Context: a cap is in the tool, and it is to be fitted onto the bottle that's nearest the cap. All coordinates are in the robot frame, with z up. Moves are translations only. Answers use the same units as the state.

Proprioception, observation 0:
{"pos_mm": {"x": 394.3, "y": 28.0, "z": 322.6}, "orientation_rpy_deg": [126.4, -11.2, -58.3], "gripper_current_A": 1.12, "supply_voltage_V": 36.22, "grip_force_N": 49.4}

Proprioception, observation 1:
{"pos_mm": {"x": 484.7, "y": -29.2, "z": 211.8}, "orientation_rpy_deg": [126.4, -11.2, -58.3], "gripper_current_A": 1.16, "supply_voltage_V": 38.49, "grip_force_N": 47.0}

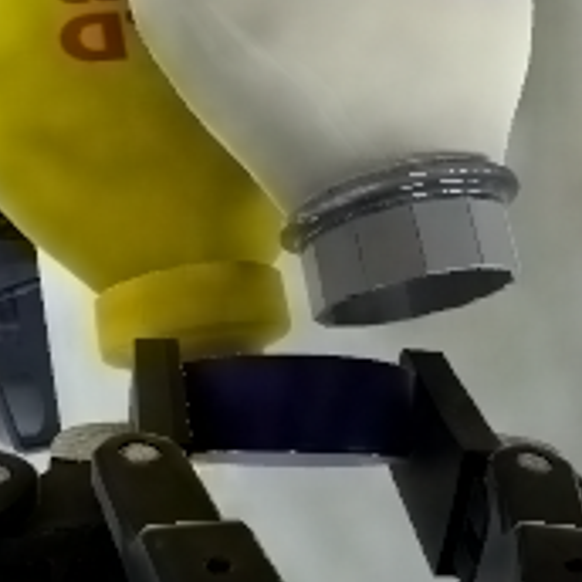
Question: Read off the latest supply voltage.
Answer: 38.49 V
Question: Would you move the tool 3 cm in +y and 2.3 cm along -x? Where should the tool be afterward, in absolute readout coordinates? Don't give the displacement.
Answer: {"x": 461.7, "y": 0.8, "z": 211.8}
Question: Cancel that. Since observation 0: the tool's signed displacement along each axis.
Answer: {"x": 90.4, "y": -57.2, "z": -110.8}
